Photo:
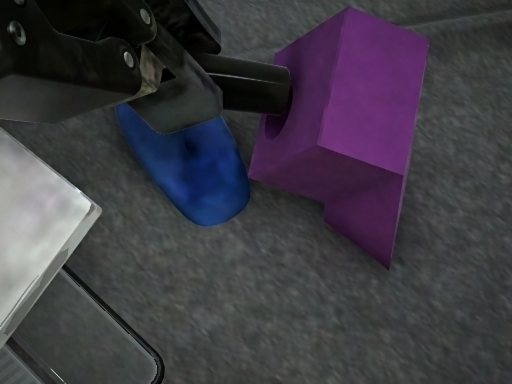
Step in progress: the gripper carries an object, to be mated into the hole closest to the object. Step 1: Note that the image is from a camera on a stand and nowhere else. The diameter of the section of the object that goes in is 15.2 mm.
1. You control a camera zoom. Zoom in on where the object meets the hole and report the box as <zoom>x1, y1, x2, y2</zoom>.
<zoom>170, 0, 330, 160</zoom>
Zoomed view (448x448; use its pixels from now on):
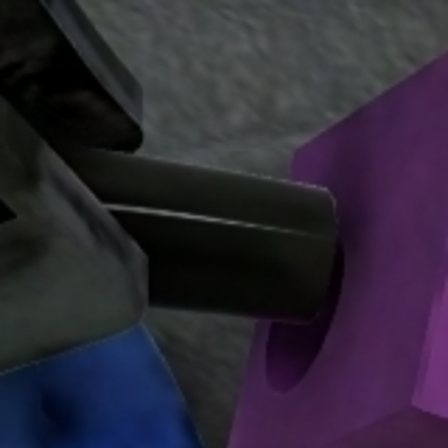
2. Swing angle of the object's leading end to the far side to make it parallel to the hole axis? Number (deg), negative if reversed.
5
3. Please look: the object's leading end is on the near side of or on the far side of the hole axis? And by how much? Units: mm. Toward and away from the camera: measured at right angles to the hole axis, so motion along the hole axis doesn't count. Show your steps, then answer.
Leading end at (318, 256), hole at (304, 312)
Gap along the axis ≈ 1.5 mm
Pushed straight in, it lands at (331, 261)
Its miss has a component of 8.2 px to the near side
Scale that way ≈ 3.22 px/mm
Offset = 8.2 / 3.22 = 2.5 mm
=> 2.5 mm to the near side
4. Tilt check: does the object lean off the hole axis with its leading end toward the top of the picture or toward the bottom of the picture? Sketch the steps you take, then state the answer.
Leading end at (318, 256)
20 mm back along its center line: (131, 230)
If it were straight, that would be at (144, 193)
The difference has a component of 39.1 px toward the bottom of the picture
At about 9.81 px/mm, that's 39.1 / 9.81 = 4.0 mm
Its rear end leans asin(4.0 / 20) = 12° that way, so its leading end points toward the top of the picture
=> up
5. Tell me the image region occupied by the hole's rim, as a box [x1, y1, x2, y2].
[265, 231, 344, 394]
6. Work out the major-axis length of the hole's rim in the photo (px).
172
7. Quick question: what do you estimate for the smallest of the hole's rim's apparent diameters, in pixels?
57
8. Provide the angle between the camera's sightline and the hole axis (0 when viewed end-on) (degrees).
70
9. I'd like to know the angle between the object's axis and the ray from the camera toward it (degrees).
76
